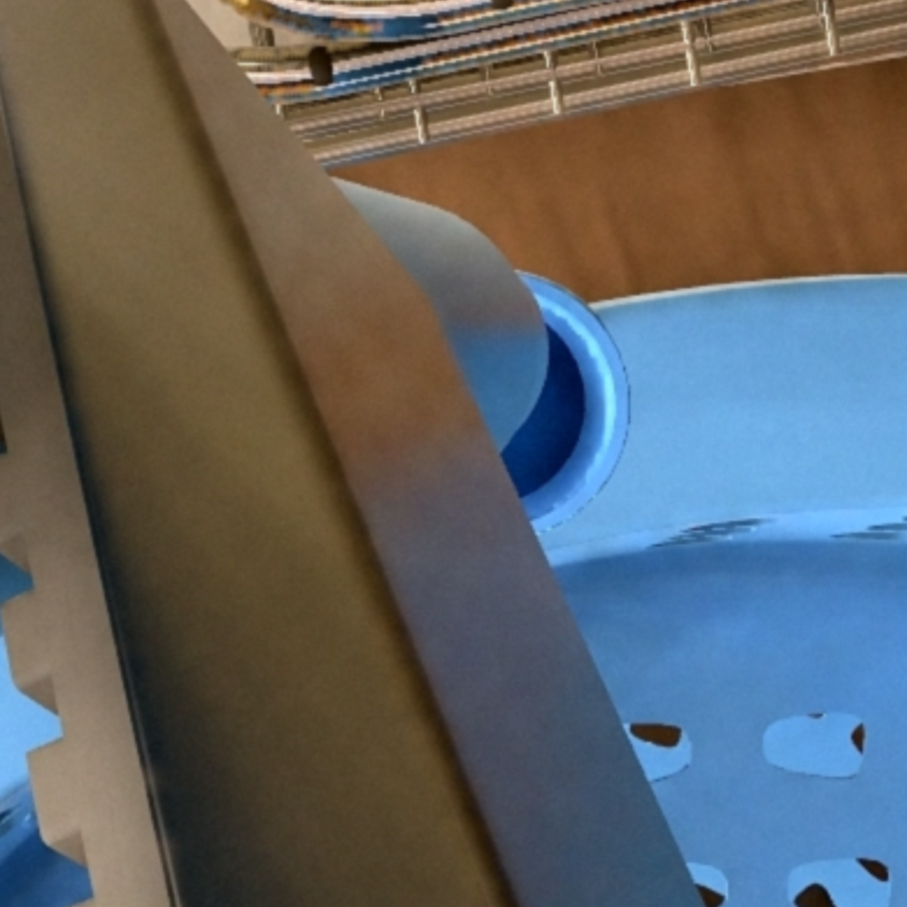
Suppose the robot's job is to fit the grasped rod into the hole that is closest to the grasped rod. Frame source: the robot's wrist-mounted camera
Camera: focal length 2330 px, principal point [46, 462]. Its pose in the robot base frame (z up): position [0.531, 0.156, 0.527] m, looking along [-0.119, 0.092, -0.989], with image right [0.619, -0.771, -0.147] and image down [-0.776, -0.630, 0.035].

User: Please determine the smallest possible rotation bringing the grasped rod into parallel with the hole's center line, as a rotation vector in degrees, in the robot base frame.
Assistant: [9, 8, 0]
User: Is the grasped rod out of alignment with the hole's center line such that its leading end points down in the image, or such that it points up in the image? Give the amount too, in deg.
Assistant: Unclear from this view: probably between 14° up and 45° down. I'd look again from closer, or from another side.
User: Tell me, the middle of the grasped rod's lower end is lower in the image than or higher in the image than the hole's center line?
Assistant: higher
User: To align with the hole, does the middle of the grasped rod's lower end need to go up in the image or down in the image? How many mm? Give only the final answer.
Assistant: down, 4.3 mm
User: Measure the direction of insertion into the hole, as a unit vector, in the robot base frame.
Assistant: [0.00, 0.00, -1.00]
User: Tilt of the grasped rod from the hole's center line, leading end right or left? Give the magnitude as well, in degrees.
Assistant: Unclear from this view: somewhere between 31° left and 29° right. A closer look or another angle would help.
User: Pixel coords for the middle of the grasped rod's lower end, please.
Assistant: [436, 352]
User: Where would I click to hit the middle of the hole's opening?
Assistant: [492, 407]
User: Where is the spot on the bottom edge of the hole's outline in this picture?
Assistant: [491, 524]
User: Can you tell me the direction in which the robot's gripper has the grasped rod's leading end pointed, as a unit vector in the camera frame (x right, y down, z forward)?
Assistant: [0.36, -0.05, 0.93]
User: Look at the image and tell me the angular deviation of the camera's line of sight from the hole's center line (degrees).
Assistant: 2°
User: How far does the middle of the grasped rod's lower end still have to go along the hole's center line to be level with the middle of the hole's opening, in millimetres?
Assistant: Unclear when looking along the axis: roughly 1 to 22 mm. A side view would help.
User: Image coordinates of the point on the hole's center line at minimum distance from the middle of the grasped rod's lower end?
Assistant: [501, 409]
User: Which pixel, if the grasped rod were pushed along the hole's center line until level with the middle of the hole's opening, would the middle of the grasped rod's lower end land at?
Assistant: [432, 354]
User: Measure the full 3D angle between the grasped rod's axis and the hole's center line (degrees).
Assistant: 12°
